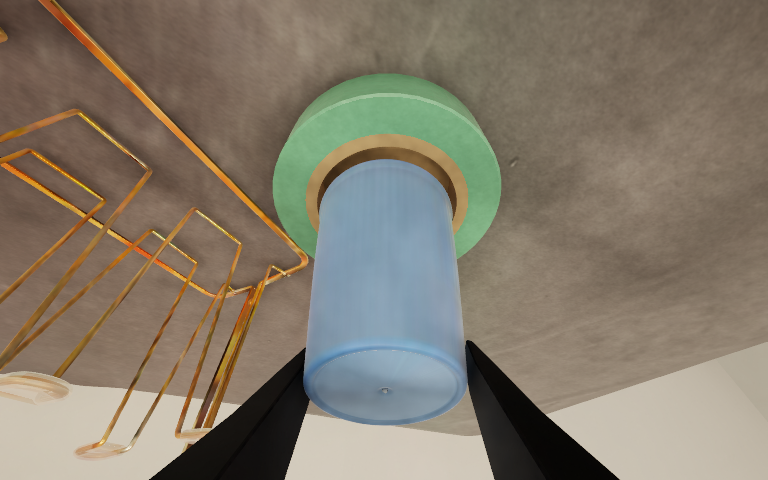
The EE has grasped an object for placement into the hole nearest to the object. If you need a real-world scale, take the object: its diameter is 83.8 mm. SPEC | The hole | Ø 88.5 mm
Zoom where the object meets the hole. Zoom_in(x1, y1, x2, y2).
zoom_in(180, 40, 620, 480)
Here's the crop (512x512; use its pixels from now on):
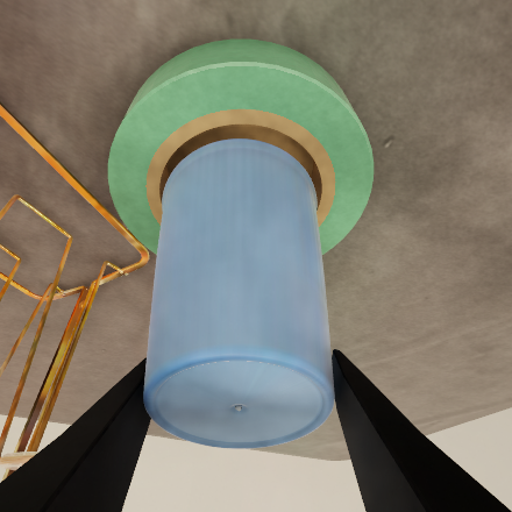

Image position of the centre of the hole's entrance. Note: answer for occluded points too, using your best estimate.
(240, 199)

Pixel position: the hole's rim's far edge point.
(241, 253)

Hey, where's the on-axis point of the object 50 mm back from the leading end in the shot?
(239, 275)

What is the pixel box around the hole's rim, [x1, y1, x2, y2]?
[160, 124, 321, 253]

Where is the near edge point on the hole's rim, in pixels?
(239, 124)

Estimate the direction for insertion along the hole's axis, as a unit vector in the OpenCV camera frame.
[-0.01, -0.70, 0.72]

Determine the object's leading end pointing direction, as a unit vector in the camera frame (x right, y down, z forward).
[0.01, -0.60, 0.80]

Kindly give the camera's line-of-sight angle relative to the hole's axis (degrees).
39 degrees

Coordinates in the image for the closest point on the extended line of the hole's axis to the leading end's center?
(240, 206)

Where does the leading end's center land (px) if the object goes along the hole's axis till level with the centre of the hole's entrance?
(239, 205)

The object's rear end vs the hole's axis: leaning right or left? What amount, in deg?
left, 1 degree

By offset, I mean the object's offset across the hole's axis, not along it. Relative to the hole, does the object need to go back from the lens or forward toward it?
Forward toward the lens, 4 mm.

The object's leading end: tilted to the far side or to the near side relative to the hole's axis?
far side

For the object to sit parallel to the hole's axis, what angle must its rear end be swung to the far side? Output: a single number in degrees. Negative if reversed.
8
